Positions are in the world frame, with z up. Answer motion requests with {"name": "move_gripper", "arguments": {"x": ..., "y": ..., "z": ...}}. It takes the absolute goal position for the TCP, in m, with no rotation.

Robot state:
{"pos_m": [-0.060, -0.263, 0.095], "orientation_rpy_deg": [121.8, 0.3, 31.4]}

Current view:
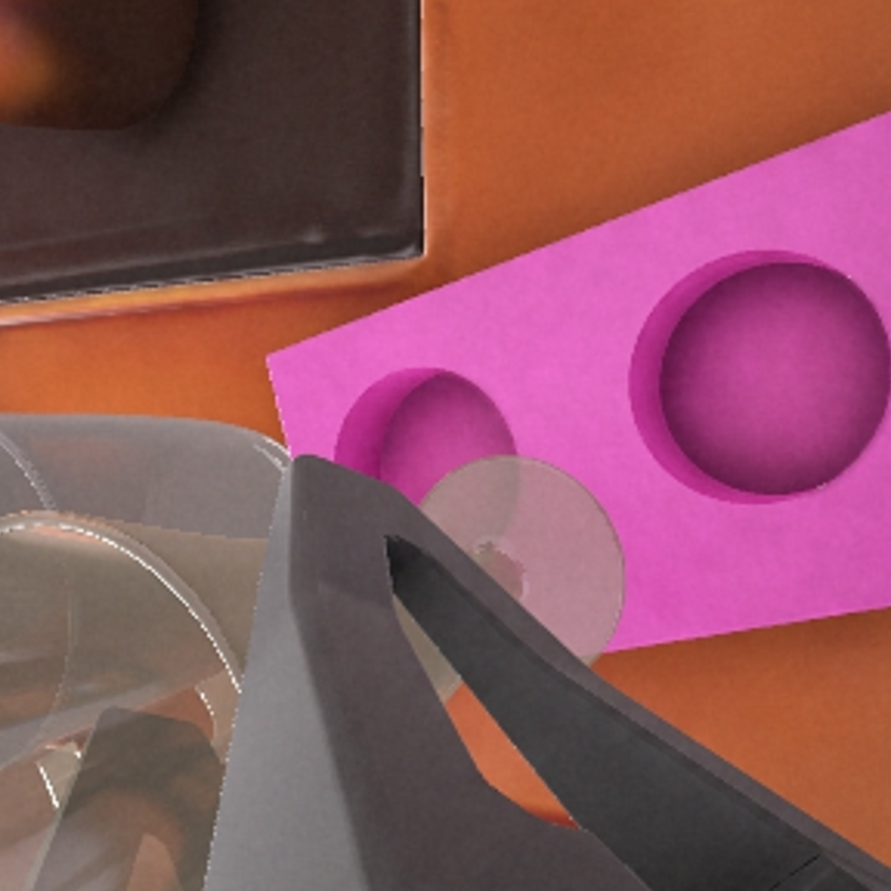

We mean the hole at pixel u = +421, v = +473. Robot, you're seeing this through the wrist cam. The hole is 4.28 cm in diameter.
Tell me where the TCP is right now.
[-0.060, -0.263, 0.095]
